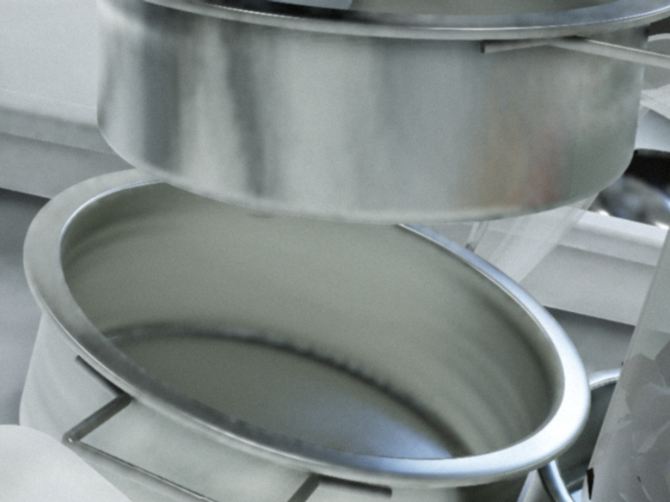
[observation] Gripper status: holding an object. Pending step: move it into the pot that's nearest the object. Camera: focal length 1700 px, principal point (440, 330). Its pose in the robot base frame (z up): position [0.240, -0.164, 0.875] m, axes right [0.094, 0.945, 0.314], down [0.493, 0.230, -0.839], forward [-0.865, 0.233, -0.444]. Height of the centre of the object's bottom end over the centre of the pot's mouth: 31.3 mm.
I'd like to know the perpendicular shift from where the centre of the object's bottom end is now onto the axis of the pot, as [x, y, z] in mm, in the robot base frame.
[-0.3, 1.1, 0.0]
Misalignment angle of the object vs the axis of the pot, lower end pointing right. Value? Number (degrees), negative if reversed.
14.3
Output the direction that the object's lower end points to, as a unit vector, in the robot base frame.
[0.10, 0.23, -0.97]
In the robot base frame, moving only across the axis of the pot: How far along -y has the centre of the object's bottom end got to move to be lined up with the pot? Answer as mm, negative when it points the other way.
-1.1
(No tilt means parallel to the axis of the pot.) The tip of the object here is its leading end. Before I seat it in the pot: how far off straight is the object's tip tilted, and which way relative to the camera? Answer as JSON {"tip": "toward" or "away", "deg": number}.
{"tip": "toward", "deg": 3.3}
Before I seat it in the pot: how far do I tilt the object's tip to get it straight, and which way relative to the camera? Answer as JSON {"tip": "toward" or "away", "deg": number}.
{"tip": "away", "deg": 3.3}
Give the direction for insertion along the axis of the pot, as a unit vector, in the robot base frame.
[0.00, 0.00, -1.00]
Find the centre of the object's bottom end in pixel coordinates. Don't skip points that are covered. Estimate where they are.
(367, 137)
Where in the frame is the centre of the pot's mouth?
(318, 303)
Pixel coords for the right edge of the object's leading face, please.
(629, 160)
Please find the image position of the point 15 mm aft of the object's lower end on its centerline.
(372, 45)
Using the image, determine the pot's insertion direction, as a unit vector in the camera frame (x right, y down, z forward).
[-0.31, 0.84, 0.44]
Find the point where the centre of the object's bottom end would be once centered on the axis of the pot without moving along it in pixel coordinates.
(373, 138)
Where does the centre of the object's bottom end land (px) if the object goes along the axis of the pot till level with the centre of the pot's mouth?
(312, 302)
